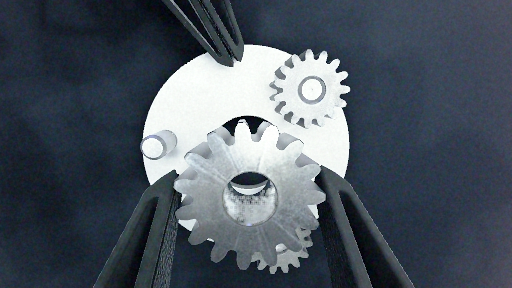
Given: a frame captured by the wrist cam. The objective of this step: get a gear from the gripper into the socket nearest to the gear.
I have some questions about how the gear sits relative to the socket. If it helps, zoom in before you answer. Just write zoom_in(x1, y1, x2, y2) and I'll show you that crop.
zoom_in(140, 40, 380, 280)
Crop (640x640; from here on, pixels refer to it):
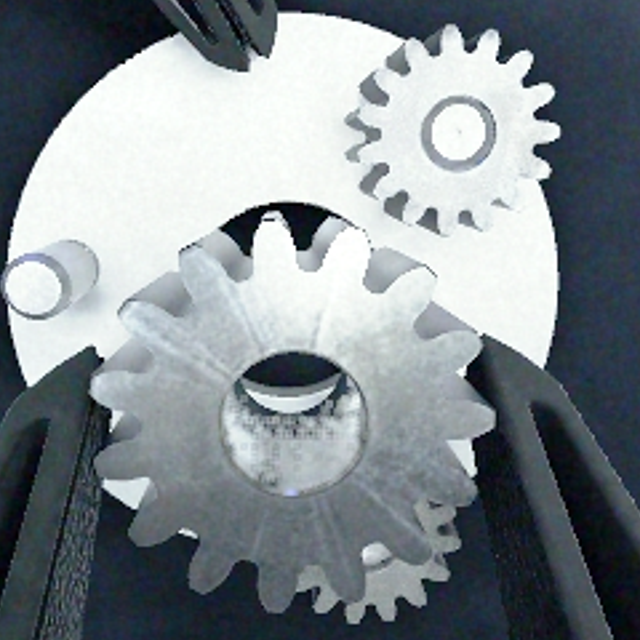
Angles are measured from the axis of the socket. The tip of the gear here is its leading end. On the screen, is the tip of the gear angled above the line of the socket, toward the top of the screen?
No
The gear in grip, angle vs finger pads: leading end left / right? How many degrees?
0°
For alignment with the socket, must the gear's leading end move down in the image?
Yes
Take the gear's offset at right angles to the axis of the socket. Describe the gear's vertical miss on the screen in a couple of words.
Too far up
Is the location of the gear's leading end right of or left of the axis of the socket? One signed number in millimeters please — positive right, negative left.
-0.9
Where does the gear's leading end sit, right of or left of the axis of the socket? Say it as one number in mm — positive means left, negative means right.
0.9
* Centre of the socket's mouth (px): (287, 302)
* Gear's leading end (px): (289, 361)
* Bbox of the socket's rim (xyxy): [187, 201, 388, 397]
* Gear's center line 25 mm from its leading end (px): (293, 419)
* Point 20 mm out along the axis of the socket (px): (289, 322)
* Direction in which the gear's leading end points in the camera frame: [-0.04, -0.12, 0.99]
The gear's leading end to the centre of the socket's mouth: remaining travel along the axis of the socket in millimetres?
Hard to tell from nearly end-on: about 60 to 78 mm. A side view would settle it.
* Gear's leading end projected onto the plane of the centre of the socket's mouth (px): (284, 273)
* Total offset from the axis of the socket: 7.5 mm
